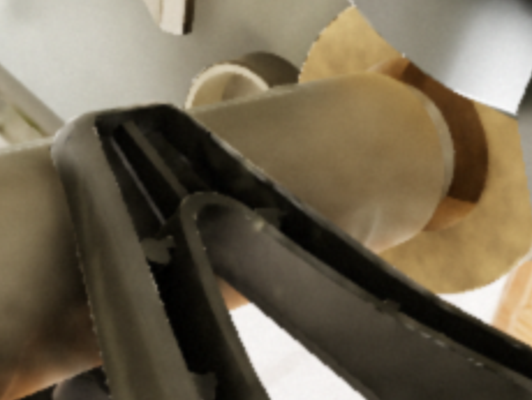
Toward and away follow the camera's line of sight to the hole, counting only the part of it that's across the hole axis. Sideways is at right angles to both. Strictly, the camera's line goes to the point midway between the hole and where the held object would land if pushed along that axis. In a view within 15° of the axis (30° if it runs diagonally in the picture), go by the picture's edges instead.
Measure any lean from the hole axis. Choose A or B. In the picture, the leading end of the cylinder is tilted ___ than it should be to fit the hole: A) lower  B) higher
A

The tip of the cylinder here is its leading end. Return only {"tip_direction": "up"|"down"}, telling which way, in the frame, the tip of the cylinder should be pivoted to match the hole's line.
{"tip_direction": "up"}

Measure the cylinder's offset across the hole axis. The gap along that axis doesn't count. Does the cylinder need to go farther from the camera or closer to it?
Closer to the camera, by 1.9 mm.

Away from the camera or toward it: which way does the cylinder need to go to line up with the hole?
toward

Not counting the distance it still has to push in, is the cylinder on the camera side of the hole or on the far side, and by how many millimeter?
On the far side, 1.9 mm.
